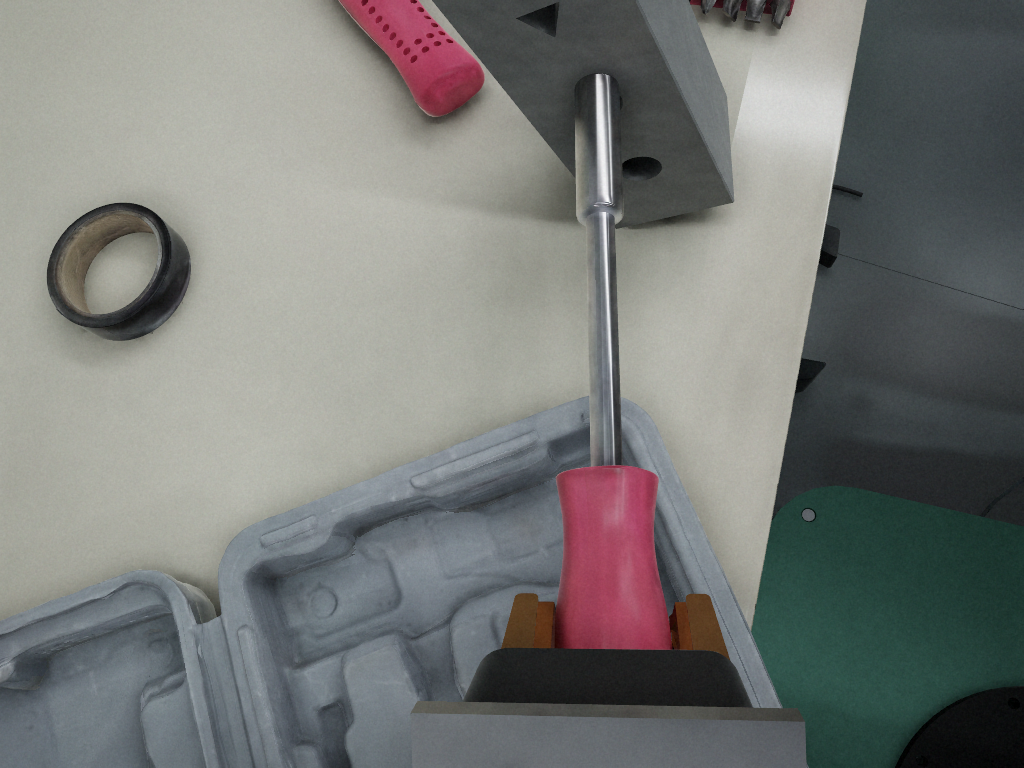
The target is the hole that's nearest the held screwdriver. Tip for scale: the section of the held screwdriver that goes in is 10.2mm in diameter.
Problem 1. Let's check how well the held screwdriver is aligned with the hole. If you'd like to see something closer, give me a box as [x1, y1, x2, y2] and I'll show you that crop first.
[450, 10, 710, 270]
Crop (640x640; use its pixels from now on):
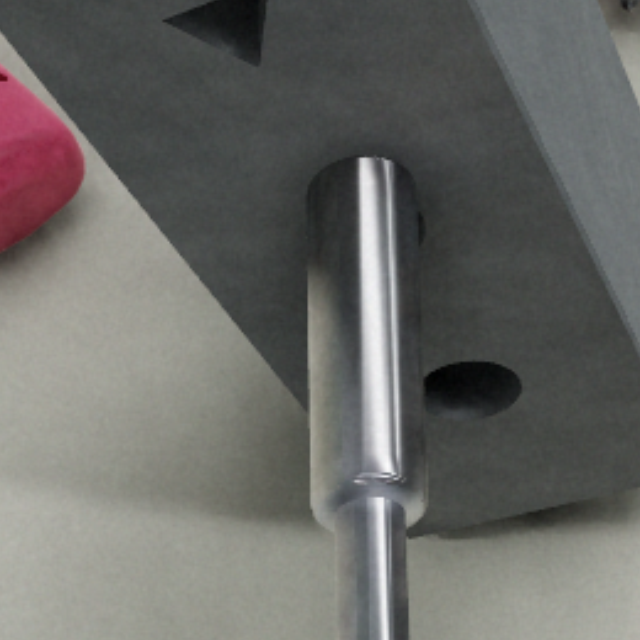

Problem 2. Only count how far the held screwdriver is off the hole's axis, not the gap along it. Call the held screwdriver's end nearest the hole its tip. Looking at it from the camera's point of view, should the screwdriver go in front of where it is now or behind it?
behind

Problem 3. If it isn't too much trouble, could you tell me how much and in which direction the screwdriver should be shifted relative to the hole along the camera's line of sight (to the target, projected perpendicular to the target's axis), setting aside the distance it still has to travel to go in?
6.3 mm away from the camera
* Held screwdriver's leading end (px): (361,190)
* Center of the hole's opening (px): (365,232)
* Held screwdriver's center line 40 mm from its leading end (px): (372,581)
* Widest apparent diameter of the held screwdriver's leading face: 111 px
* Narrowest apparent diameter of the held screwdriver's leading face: 73 px

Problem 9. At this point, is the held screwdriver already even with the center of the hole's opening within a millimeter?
Yes
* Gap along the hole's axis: 0.2 mm
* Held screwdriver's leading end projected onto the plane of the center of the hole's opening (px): (361,188)
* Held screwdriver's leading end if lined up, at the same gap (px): (365,234)
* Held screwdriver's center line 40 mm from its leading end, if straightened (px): (365,582)
